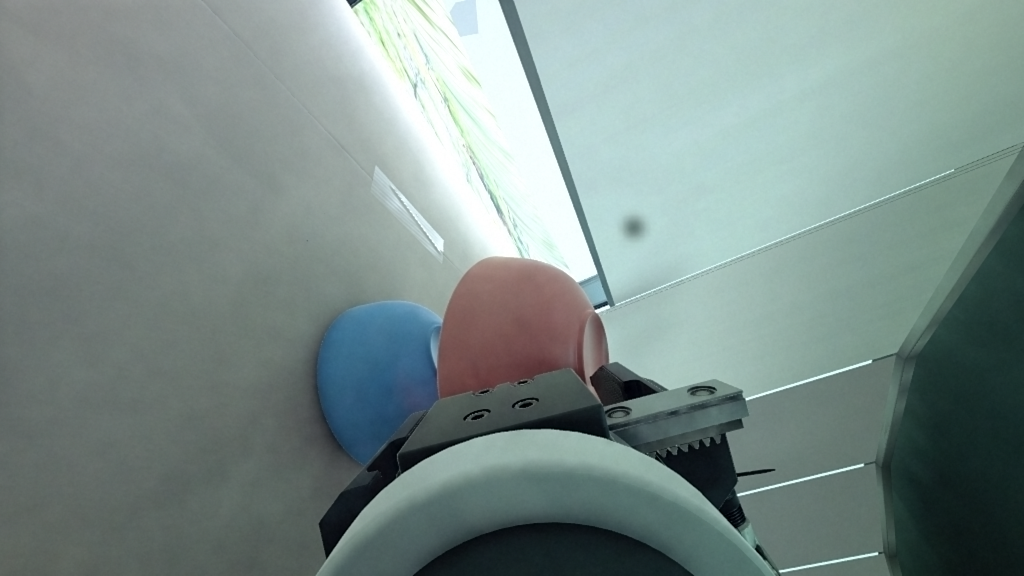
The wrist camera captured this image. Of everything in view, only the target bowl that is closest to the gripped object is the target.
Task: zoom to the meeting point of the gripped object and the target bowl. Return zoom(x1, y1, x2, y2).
zoom(330, 190, 670, 530)
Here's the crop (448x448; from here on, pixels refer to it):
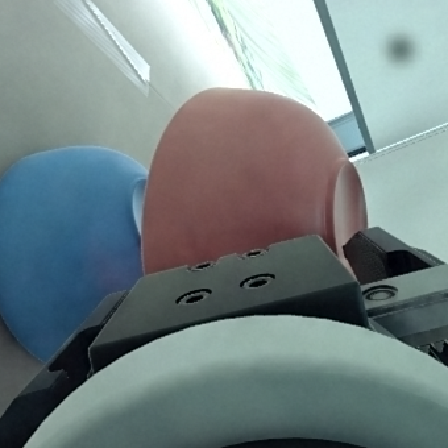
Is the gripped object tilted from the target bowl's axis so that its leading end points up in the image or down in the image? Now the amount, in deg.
17° up
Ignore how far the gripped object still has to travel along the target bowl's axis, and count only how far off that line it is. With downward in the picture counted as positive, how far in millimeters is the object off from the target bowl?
+15.9 mm
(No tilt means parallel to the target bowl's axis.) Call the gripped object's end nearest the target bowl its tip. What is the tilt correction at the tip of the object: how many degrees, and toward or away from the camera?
16° toward the camera
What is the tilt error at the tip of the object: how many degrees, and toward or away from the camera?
16° away from the camera
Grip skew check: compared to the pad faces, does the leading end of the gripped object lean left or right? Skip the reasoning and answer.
Left
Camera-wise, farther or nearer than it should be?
Nearer
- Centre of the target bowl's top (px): (158, 219)
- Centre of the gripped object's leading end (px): (235, 220)
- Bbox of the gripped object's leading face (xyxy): [139, 87, 290, 375]
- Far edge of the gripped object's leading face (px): (289, 204)
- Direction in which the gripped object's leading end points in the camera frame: [-0.86, 0.11, 0.50]
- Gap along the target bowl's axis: 53.2 mm
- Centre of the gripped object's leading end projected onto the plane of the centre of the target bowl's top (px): (145, 255)
